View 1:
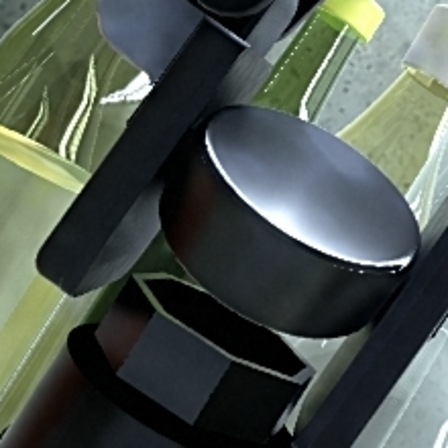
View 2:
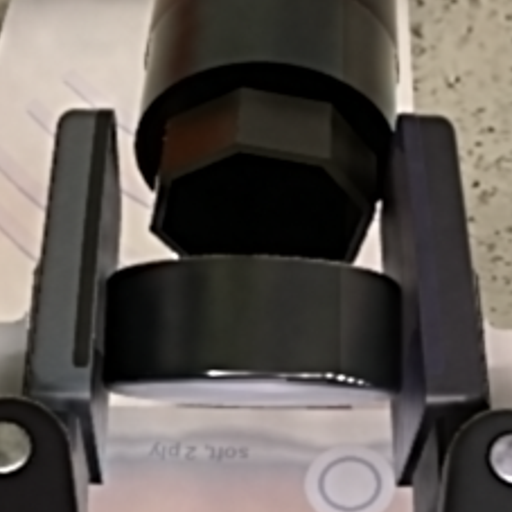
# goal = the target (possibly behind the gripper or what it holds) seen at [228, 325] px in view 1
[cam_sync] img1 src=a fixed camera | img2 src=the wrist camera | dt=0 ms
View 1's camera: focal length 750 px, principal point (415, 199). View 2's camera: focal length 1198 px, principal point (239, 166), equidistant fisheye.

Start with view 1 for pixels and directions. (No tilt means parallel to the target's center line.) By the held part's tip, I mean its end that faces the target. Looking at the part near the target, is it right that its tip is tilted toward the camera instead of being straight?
No
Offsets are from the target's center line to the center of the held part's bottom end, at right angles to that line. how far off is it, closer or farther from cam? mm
farther, 2.9 mm
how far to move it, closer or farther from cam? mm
closer, 2.9 mm
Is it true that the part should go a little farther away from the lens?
No
